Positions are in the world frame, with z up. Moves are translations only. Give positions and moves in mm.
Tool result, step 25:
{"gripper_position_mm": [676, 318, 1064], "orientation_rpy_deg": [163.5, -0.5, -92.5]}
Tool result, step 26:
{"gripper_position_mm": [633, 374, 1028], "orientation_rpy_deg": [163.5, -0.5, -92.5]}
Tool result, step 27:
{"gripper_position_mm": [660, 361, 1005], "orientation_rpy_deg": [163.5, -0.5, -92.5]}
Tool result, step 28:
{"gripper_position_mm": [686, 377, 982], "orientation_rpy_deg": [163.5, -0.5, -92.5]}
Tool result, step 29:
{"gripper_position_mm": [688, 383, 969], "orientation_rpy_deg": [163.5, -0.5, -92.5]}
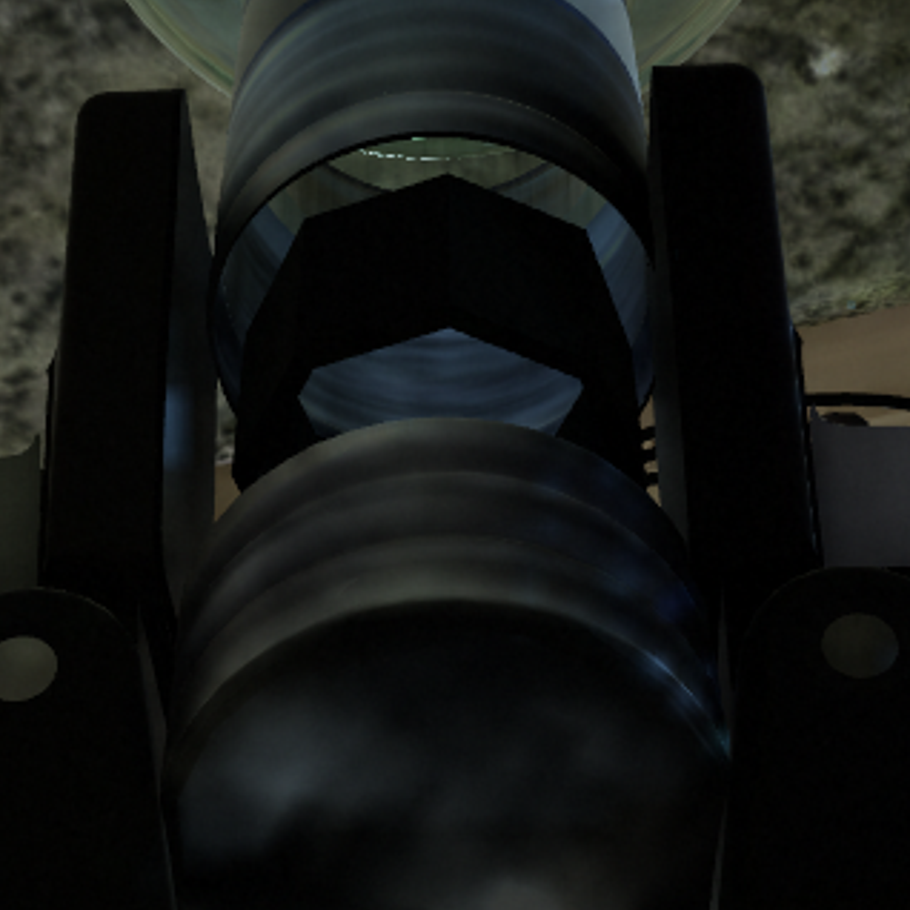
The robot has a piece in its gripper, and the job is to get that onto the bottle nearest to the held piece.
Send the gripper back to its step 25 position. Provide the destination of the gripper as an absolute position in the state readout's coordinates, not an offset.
[676, 318, 1064]
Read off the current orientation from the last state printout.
[163.5, -0.5, -92.5]
